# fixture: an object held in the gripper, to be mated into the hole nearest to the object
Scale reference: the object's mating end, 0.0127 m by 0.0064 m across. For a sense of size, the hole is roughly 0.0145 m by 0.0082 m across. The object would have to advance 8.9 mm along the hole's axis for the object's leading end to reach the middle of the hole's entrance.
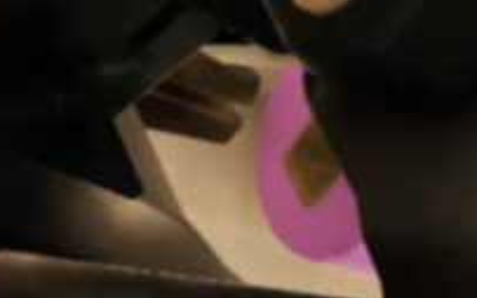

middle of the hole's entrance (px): [337, 130]
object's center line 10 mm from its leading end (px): [167, 76]
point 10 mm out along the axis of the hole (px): [264, 107]
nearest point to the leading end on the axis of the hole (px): [272, 109]
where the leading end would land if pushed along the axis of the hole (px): [305, 121]
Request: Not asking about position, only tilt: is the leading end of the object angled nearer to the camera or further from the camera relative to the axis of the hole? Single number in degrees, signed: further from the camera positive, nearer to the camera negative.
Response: -1
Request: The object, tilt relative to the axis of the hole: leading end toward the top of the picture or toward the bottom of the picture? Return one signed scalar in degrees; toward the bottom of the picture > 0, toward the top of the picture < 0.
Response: 0
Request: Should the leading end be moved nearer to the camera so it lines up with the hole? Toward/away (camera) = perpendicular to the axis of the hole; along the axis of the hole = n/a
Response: yes
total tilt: 1 degree
